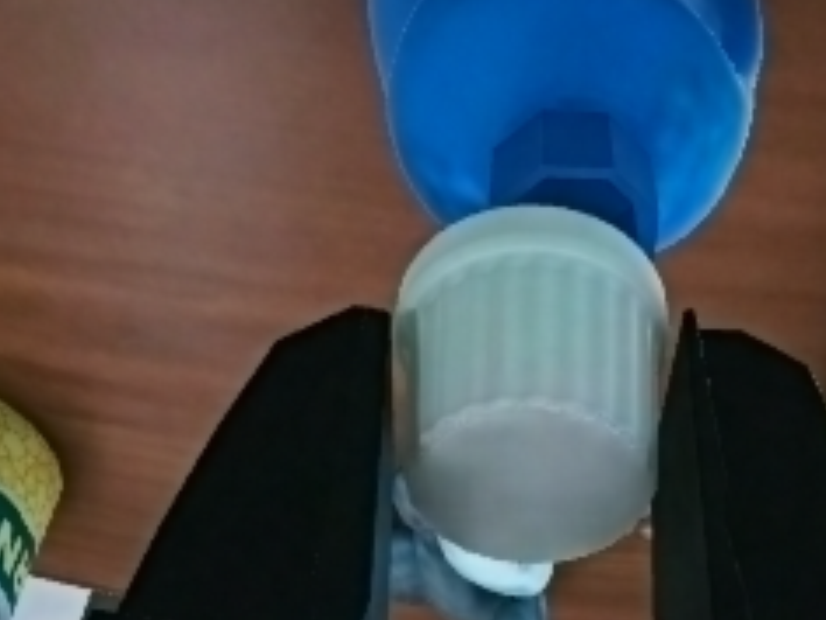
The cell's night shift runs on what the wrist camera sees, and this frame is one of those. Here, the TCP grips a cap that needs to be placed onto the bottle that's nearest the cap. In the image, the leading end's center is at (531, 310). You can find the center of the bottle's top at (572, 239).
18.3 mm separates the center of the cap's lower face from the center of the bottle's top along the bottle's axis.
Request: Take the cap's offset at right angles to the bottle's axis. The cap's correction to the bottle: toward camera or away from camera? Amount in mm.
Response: Away from camera, 4.7 mm.
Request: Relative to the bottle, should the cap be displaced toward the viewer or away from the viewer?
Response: Away from the viewer
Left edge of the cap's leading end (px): (399, 310)
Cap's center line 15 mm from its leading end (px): (530, 418)
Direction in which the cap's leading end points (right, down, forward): [0.00, -0.45, 0.89]
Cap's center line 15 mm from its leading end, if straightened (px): (530, 418)
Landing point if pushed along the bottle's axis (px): (533, 205)
